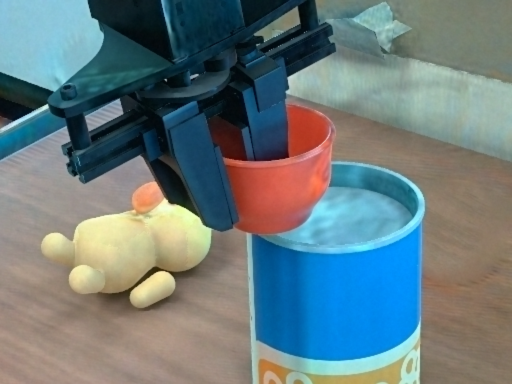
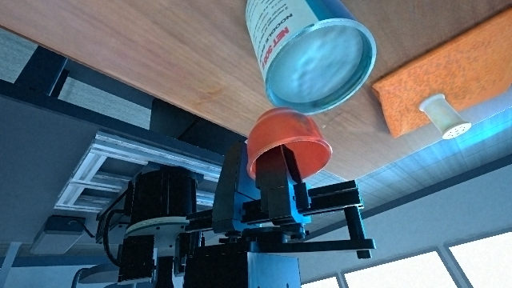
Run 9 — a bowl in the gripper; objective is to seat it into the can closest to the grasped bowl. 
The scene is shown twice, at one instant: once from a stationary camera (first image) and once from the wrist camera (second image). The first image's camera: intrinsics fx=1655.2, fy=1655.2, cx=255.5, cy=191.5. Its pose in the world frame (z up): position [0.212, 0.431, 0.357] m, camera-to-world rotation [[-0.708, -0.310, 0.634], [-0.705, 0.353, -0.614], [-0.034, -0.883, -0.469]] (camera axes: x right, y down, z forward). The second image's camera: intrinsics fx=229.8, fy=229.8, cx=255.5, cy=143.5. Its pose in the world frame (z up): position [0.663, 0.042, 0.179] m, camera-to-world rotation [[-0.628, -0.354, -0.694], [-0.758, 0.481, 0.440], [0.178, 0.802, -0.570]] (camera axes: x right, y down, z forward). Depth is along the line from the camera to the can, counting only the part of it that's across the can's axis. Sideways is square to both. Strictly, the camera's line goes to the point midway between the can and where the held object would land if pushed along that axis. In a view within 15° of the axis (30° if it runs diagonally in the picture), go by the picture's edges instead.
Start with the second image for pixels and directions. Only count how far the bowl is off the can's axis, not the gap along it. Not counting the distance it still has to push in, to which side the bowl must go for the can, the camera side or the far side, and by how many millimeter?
To the camera side, 11.5 mm.
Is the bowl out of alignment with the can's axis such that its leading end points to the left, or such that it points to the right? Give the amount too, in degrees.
1° right
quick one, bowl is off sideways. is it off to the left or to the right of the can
to the left
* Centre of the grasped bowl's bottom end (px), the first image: (268,217)
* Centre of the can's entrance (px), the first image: (333,202)
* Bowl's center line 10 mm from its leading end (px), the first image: (267,190)
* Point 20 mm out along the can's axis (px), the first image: (332,151)
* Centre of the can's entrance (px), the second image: (319,77)
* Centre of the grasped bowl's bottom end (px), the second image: (277,121)
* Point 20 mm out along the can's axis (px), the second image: (332,101)
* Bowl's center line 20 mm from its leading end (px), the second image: (284,147)
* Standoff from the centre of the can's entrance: 9.0 mm
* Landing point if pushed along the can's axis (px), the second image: (274,111)
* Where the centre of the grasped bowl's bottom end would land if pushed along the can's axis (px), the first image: (269,240)
